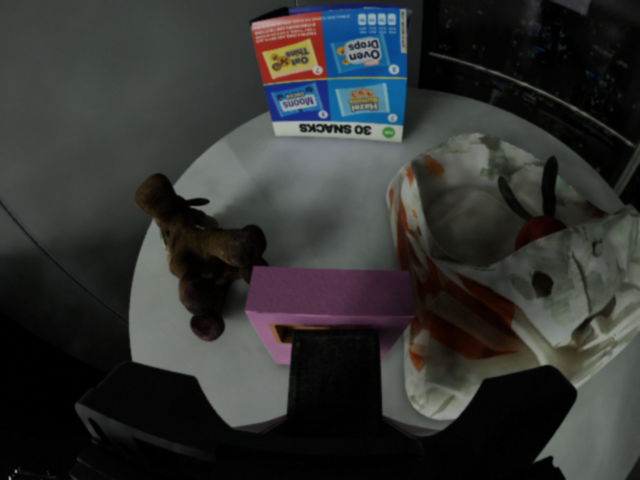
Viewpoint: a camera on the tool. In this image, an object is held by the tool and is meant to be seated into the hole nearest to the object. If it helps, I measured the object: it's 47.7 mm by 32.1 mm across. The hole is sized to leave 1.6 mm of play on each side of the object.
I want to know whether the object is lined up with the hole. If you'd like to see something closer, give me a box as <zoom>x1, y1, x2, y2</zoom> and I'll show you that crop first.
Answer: <zoom>230, 230, 460, 460</zoom>
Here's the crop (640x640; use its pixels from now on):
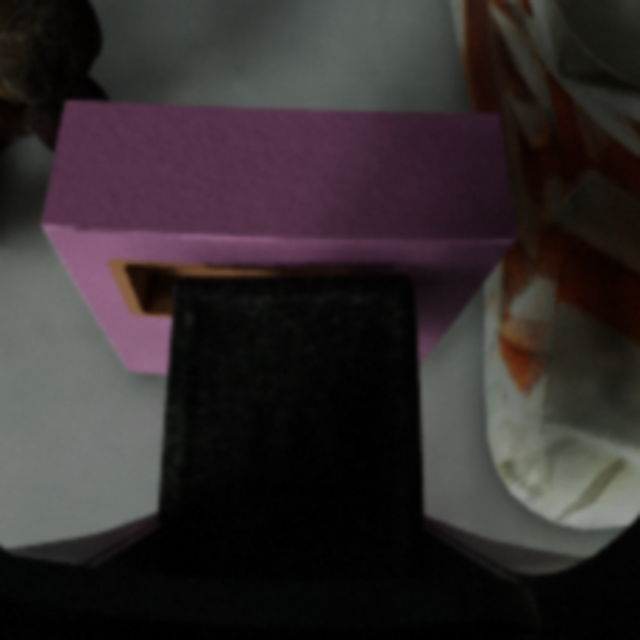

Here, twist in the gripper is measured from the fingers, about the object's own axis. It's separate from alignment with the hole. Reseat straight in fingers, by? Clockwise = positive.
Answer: +2°

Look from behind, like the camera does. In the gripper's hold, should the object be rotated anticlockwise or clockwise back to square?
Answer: It should be rotated clockwise by 2 degrees.

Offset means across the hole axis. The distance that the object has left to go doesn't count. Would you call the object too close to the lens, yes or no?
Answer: Yes

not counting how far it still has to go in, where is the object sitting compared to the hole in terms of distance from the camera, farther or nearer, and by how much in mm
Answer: nearer, 10 mm

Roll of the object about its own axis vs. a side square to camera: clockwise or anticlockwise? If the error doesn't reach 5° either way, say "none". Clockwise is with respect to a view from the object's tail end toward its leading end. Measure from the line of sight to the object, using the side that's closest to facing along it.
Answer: none

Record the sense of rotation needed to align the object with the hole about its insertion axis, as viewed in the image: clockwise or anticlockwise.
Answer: clockwise

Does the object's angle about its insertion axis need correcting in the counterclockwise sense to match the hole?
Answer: No.

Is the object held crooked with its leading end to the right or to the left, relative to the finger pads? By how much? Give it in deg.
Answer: 0°
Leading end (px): [296, 298]
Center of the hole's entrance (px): [244, 297]
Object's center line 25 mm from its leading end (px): [294, 411]
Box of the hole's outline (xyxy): [122, 263, 365, 322]
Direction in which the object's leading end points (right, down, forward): [0.03, -0.78, 0.62]
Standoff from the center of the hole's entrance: 3 mm
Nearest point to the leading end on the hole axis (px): [243, 310]
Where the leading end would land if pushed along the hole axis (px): [296, 283]
